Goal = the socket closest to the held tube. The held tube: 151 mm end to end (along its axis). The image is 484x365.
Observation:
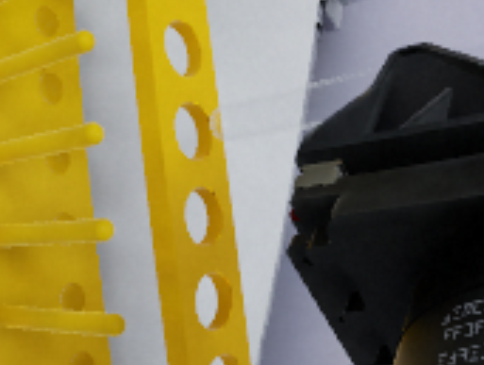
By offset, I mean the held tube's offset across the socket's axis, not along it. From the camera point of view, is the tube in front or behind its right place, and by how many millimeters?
Behind, 9 mm
